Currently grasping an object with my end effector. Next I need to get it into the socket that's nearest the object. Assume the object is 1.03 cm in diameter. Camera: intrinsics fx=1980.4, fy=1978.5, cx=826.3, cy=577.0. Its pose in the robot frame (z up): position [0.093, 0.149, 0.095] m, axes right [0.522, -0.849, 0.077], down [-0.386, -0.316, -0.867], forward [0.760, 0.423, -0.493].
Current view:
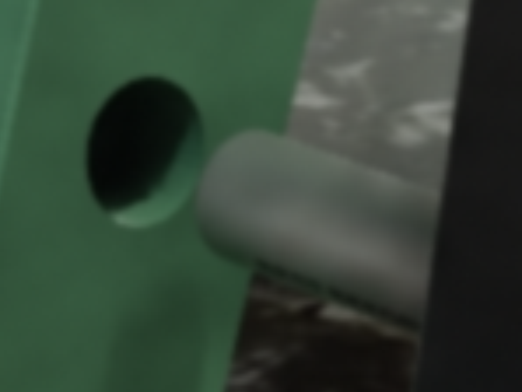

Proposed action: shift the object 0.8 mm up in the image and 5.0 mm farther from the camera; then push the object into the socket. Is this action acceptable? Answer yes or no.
No. That move goes the wrong way. Tilt the object's tail end 2° up in the image and 3° closer to the camera, pivoting on its leading end. Shift the object 0.8 mm up in the image and 5.0 mm closer to the camera. Then slide it straight in.
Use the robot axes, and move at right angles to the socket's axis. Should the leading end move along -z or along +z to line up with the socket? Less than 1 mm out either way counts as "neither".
+z
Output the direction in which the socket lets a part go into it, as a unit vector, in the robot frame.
[0.00, 1.00, 0.00]
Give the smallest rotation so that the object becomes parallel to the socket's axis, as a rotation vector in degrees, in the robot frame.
[-3, 0, -1]
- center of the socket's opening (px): (147, 152)
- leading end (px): (238, 193)
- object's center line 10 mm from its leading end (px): (338, 231)
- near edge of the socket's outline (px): (89, 133)
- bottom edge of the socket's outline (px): (126, 224)
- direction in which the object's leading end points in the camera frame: [-0.86, -0.35, 0.38]
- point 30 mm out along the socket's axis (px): (455, 250)
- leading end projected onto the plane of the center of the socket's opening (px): (191, 178)
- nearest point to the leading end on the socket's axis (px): (194, 167)
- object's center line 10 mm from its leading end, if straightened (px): (336, 224)
